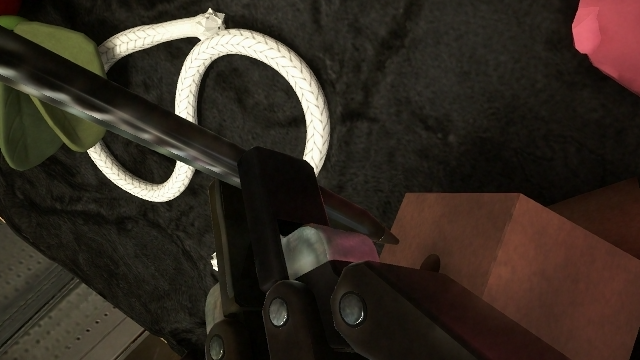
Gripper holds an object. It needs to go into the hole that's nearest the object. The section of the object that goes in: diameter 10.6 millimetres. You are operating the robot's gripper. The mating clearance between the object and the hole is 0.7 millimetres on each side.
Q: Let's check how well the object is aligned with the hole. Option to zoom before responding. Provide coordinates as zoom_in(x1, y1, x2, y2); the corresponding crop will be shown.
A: zoom_in(270, 160, 470, 360)
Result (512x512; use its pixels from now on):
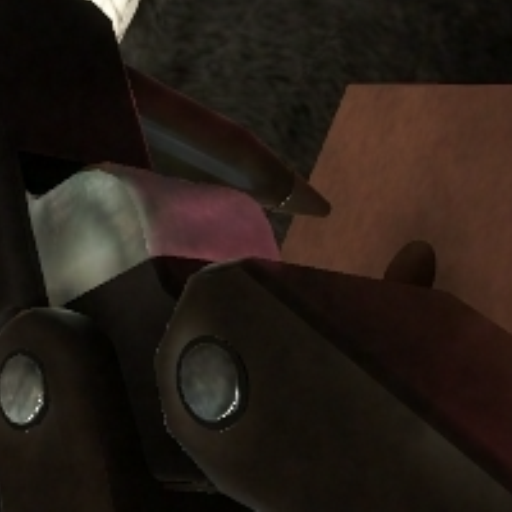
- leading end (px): (325, 209)
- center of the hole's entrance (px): (407, 281)
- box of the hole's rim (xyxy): [379, 239, 436, 323]
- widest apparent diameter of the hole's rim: 89 px
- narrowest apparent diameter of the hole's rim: 49 px
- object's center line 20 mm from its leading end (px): (220, 160)
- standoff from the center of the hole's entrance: 15.7 mm
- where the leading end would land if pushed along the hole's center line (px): (420, 255)
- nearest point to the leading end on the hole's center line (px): (312, 236)
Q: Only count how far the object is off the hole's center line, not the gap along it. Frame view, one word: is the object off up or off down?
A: up
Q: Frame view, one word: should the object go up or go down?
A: down
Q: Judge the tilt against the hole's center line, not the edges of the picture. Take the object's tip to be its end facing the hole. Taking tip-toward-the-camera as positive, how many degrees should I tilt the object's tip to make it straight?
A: 18.2 degrees
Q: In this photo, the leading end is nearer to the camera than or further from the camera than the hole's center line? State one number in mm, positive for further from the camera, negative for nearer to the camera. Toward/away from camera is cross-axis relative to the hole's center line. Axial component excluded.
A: -0.3
